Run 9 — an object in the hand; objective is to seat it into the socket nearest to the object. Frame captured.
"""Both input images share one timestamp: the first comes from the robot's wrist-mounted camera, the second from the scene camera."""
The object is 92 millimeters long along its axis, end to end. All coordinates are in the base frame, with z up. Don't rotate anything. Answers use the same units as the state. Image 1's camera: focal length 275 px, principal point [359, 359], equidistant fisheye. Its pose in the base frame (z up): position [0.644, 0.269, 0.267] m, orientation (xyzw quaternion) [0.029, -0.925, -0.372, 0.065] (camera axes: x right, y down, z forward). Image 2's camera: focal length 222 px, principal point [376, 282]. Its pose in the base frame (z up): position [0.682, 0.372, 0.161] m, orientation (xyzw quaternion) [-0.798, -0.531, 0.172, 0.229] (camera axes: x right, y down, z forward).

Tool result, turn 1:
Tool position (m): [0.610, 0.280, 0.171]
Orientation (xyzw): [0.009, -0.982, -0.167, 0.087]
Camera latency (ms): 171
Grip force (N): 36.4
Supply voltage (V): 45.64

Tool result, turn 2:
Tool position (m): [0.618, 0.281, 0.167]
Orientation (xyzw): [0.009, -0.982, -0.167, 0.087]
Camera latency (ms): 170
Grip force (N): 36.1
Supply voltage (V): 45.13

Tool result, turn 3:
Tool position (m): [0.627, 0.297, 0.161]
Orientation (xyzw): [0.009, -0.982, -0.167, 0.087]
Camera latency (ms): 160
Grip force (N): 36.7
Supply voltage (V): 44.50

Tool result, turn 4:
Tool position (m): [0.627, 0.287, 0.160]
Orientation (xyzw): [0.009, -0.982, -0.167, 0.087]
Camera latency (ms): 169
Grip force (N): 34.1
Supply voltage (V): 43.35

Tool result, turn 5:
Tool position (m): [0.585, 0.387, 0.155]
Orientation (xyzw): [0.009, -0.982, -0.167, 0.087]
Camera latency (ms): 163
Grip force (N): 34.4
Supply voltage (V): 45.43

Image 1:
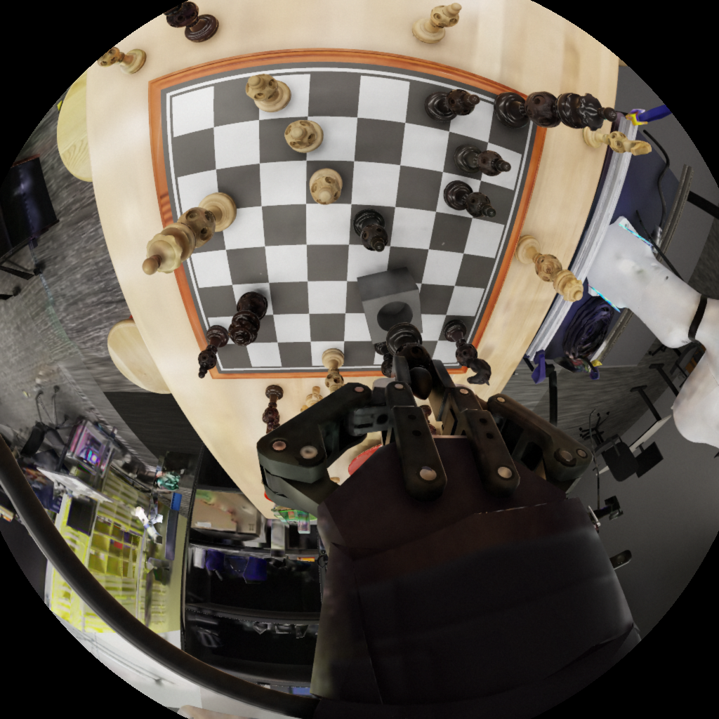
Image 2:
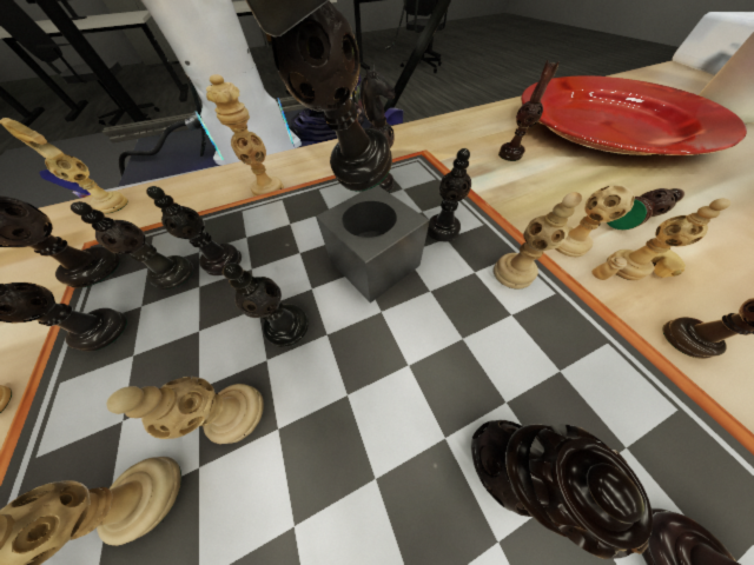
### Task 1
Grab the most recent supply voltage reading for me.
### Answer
45.43 V
